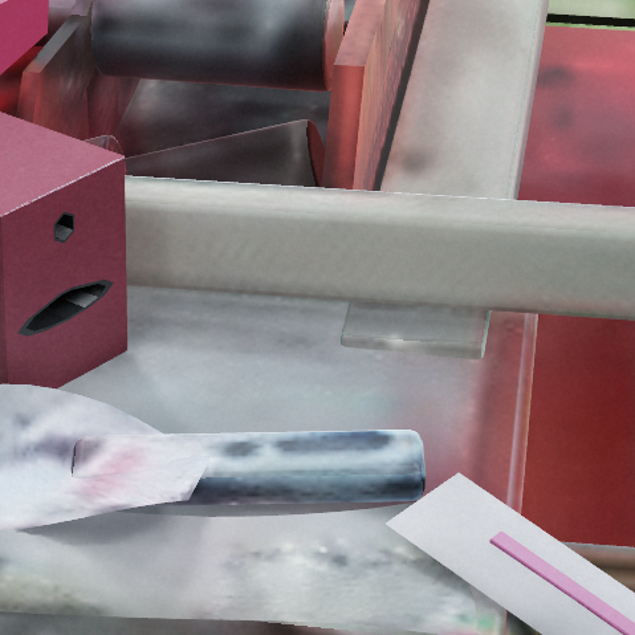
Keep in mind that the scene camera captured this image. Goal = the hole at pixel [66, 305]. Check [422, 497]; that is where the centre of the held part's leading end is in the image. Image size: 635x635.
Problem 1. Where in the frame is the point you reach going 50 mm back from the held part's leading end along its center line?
[590, 614]

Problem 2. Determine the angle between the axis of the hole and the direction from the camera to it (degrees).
52°

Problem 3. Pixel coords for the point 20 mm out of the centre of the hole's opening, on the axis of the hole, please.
[123, 328]

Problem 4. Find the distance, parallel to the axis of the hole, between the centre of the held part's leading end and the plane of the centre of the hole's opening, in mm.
113.5 mm

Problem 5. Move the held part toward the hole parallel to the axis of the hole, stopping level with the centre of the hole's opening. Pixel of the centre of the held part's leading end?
[72, 352]

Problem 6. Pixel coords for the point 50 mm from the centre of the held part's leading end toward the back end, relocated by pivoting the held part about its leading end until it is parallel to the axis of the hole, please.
[599, 571]

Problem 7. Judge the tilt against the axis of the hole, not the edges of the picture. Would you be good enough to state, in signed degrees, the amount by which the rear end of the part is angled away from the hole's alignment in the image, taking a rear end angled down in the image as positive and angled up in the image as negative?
+12°

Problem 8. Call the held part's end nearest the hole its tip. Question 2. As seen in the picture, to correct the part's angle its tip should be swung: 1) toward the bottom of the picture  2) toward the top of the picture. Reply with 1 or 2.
1

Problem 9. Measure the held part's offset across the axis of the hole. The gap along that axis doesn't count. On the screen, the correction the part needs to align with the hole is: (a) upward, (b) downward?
(a) upward

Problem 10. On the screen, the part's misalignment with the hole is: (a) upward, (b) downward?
(b) downward

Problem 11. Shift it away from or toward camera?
Toward

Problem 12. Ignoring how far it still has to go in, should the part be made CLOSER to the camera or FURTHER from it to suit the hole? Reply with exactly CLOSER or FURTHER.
CLOSER

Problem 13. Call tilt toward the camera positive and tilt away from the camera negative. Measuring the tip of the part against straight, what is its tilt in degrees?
+9°

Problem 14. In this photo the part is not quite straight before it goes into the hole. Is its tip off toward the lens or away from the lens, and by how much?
Toward the lens, 9°
